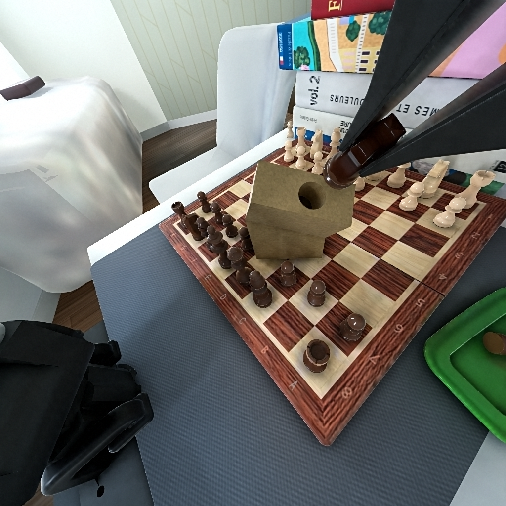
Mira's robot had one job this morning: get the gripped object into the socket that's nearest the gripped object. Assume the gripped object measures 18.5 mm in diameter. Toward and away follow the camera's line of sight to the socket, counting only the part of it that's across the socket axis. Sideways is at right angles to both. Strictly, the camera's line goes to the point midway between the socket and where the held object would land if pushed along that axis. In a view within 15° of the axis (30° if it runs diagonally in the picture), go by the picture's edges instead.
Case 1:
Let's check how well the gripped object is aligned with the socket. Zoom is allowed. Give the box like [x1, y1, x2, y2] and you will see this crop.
[270, 90, 420, 240]
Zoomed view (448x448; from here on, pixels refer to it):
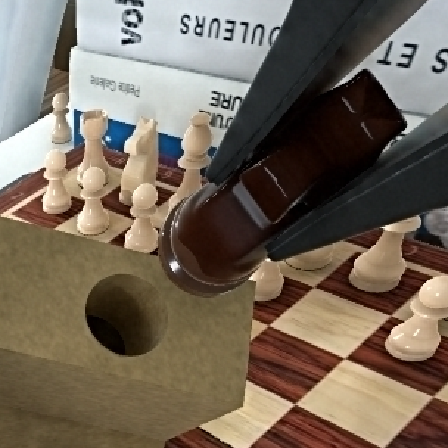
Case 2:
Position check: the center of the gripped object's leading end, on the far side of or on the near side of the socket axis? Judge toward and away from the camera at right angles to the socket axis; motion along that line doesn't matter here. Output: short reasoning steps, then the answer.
Leading end at [205, 247], socket at [127, 314]
Gap along the axis ≈ 28.4 mm
Pushed straight in, it lands at [136, 314]
Its miss has a component of 6.5 px to the far side
Scale that way ≈ 3.91 px/mm
Offset = 6.5 / 3.91 = 1.7 mm
Answer: Far side
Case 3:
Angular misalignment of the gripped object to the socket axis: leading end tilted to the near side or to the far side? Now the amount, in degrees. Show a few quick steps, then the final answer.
If it were straight, the gripped object would be seen about 42° from end-on
It's seen about 34° from end-on
Its back end leans 42 - 34 = 8° to the near side, so its leading end points to the far side
Answer: Far side, 8°
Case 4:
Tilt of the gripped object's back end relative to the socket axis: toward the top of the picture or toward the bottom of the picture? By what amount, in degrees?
Down, 2°
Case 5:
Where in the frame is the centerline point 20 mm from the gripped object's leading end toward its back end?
[273, 190]
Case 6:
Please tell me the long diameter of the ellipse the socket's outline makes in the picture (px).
87 px
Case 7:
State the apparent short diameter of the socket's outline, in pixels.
77 px
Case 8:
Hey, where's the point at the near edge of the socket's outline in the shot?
[98, 342]
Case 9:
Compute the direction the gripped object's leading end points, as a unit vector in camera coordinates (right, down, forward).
[-0.06, 0.02, 1.00]
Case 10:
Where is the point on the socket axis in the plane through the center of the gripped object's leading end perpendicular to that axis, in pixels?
[194, 247]
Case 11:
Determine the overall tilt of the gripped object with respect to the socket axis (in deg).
8°
